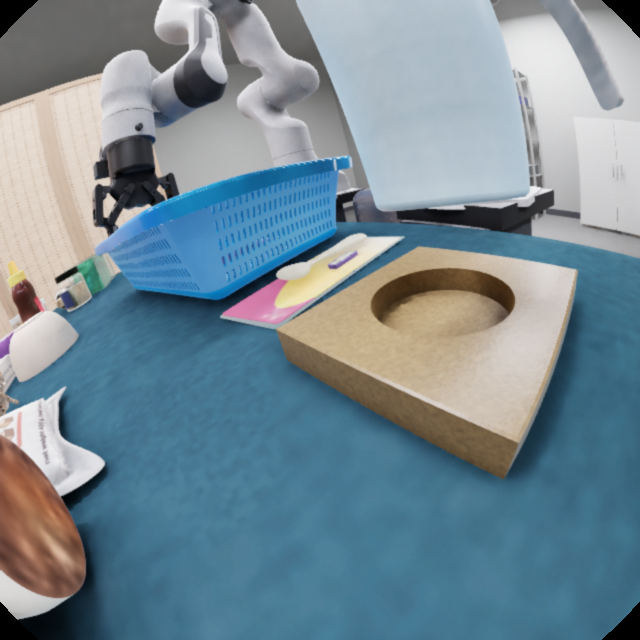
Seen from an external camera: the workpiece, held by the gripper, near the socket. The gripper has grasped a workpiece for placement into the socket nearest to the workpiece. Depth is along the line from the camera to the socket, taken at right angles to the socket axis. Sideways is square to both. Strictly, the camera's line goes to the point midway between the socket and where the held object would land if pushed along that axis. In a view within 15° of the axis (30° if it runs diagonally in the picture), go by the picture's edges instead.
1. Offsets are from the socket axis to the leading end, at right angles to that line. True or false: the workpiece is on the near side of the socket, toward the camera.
True
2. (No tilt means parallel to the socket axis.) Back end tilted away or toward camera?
away
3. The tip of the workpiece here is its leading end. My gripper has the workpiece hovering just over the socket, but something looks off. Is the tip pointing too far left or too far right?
Too far right.
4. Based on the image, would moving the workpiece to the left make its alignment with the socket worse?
No
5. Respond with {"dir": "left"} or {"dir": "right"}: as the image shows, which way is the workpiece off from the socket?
{"dir": "right"}
